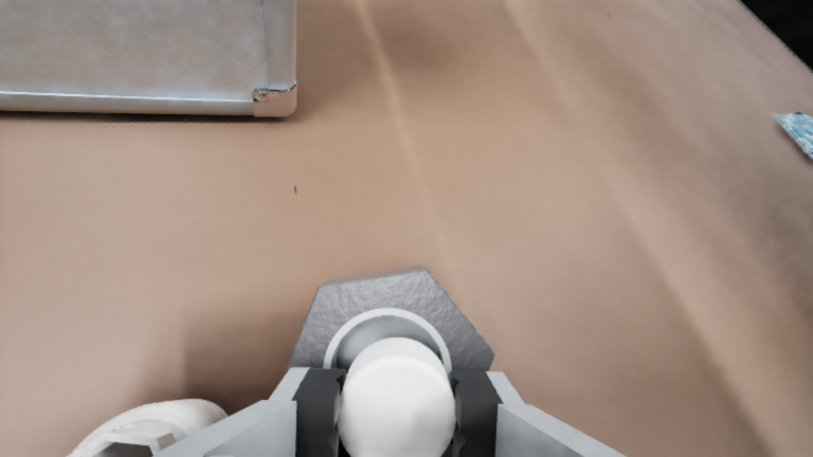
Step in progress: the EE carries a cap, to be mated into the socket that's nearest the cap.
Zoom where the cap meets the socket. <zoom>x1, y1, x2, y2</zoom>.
<zoom>230, 187, 500, 457</zoom>
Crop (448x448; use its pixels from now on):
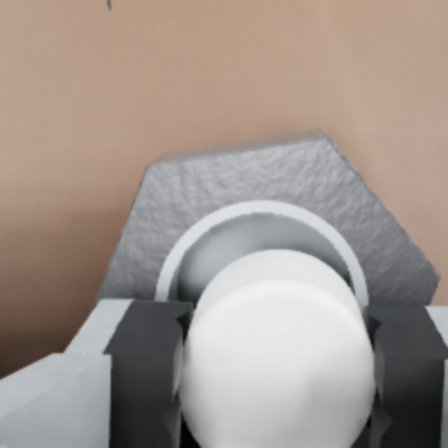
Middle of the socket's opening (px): [261, 307]
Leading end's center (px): [277, 333]
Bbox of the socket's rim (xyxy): [167, 213, 356, 402]
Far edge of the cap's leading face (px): [272, 418]
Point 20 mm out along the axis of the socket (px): [255, 375]
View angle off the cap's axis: 27.7°
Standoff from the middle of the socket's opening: 1.0 mm
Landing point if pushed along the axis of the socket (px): [277, 330]
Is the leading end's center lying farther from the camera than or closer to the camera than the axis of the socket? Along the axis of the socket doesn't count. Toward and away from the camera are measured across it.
Farther
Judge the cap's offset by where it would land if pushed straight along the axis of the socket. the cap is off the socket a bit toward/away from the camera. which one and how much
away, 3.8 mm
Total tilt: 1.1°
